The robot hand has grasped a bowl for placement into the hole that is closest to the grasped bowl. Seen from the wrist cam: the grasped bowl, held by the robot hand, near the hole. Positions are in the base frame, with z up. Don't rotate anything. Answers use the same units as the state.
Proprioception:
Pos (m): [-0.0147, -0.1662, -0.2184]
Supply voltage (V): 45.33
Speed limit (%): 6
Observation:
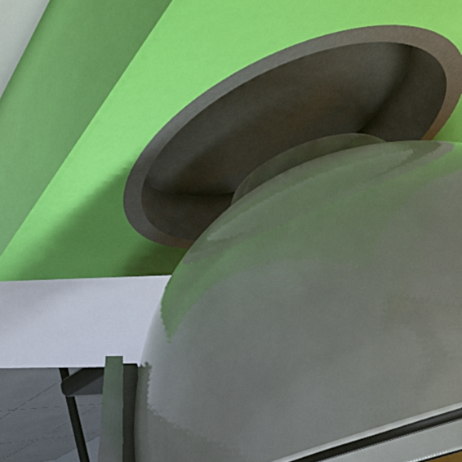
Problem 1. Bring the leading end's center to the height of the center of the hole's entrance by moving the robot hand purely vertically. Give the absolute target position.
[-0.0147, -0.1662, -0.2217]
